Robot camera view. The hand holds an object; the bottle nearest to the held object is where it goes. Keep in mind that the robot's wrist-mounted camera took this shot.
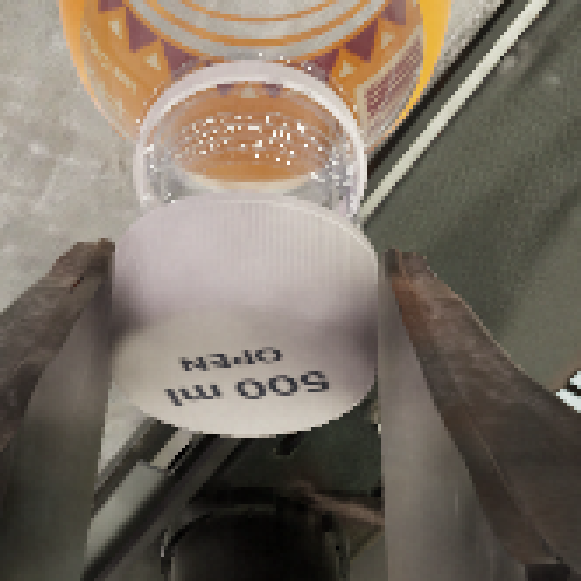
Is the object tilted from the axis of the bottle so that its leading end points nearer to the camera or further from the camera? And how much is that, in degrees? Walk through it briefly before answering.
If it were straight, the object would be seen about 38° from end-on
It's seen about 56° from end-on
Its back end leans 56 - 38 = 18° further from the camera, so its leading end points nearer to the camera
Answer: nearer, 18°

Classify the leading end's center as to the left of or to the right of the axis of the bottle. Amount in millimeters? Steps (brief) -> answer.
Leading end at x=245, y=270, bottle at x=245, y=237
Gap along the axis ≈ 6.6 mm
Pushed straight on, it lands at x=246, y=236
Its miss has a component of 0.9 px to the right
Scale that way ≈ 8.42 px/mm
Offset = 0.9 / 8.42 = 0.1 mm
Answer: right, 0.1 mm

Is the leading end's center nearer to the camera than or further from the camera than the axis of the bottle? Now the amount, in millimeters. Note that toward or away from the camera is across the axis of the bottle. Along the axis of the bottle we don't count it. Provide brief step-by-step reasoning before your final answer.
Leading end at x=245, y=270, bottle at x=245, y=237
Gap along the axis ≈ 6.6 mm
Pushed straight on, it lands at x=246, y=236
Its miss has a component of 1.5 px nearer to the camera
Scale that way ≈ 6.73 px/mm
Offset = 1.5 / 6.73 = 0.2 mm
Answer: nearer, 0.2 mm
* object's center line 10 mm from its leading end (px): x=243, y=346
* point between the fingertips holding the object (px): x=245, y=241
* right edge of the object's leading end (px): x=377, y=274
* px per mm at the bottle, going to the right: 8.4
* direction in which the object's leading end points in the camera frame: [0.02, -0.79, 0.61]
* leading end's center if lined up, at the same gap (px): x=244, y=272
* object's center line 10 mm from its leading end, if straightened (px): x=243, y=328
